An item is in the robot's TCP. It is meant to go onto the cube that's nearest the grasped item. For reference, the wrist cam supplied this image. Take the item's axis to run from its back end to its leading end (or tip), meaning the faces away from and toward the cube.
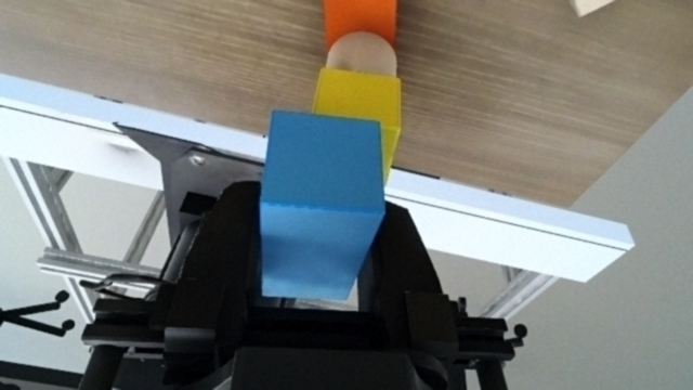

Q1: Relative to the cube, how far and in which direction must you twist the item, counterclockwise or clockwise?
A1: Twist it 3.7° counterclockwise.

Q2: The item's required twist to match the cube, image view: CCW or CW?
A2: CCW

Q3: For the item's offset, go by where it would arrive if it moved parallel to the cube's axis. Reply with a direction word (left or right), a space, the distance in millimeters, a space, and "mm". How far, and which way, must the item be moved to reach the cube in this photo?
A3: right 10.0 mm

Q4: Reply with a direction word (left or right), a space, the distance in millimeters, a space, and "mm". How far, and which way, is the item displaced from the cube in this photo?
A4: left 10.0 mm

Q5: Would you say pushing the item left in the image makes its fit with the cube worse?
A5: Yes

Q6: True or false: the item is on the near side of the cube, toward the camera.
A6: False

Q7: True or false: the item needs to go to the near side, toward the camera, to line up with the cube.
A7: True

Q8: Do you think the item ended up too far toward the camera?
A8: No

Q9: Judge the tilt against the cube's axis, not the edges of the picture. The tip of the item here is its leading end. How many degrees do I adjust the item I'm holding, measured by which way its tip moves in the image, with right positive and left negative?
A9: 5.7°

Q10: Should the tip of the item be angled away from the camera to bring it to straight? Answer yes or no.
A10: yes

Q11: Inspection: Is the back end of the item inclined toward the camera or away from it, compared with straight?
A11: The back end is inclined 7.6° away from the camera.
